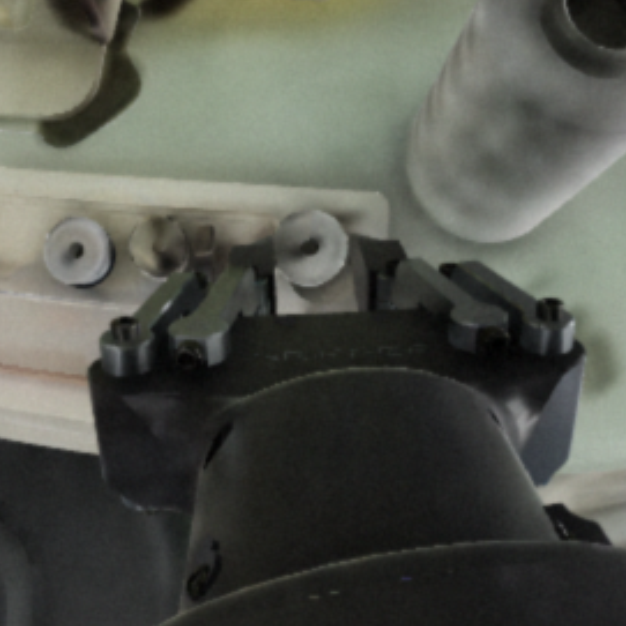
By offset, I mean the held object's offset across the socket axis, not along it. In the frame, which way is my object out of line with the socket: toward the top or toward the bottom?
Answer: top
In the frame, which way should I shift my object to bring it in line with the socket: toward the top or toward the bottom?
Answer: bottom
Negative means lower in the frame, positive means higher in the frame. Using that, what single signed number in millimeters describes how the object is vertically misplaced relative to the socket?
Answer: +5.5 mm
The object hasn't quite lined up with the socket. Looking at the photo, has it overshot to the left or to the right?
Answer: It has overshot to the left.
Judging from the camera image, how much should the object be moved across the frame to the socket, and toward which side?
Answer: 5.6 mm toward the right
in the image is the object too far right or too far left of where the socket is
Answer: too far left
